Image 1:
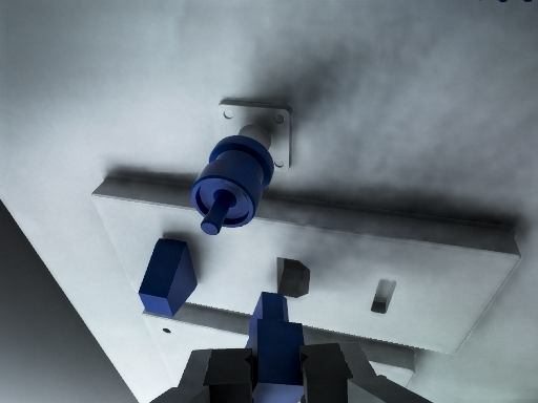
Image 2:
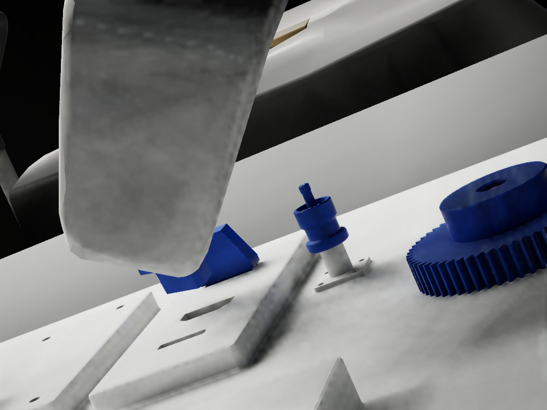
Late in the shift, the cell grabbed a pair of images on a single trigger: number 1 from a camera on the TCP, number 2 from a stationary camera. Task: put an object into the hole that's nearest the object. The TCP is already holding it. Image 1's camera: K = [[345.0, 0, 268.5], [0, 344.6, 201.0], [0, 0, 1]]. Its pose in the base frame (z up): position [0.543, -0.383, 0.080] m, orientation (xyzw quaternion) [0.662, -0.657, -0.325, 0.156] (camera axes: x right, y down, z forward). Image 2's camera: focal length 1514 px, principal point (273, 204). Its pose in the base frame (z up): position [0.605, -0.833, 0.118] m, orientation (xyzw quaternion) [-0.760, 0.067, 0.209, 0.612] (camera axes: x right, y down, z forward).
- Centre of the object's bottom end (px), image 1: (268, 309)
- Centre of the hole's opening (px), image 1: (291, 279)
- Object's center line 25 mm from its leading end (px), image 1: (272, 398)
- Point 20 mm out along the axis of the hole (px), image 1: (278, 339)
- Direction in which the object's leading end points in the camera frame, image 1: [-0.04, -0.63, 0.78]
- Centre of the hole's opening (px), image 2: (206, 309)
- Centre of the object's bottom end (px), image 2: (187, 284)
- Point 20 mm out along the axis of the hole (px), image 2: (181, 254)
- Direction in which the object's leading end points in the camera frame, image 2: [0.42, 0.81, 0.41]
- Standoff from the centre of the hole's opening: 0.0091 m
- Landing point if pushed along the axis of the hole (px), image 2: (198, 308)
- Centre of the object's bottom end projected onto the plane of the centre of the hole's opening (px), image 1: (274, 285)

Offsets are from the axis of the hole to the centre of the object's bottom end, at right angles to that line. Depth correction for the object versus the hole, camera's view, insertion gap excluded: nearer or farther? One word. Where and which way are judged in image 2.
nearer

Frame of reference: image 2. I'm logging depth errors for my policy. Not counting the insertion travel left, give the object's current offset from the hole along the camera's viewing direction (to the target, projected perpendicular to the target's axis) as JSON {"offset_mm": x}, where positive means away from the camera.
{"offset_mm": 6.8}

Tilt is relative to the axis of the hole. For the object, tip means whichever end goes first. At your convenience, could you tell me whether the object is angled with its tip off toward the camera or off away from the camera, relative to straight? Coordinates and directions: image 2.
Away

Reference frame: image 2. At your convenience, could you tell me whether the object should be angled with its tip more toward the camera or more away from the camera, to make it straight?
Toward

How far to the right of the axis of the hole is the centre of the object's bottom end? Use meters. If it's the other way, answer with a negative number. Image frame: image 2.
-0.0024

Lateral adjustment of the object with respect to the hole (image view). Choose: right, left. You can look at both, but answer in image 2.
Right

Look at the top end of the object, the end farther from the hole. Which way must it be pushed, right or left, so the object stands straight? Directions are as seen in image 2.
Right

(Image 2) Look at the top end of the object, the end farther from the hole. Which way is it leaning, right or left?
Left

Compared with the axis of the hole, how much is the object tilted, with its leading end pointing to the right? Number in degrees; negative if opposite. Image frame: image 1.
-15.0

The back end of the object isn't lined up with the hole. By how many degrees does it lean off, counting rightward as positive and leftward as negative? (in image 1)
+15.0°
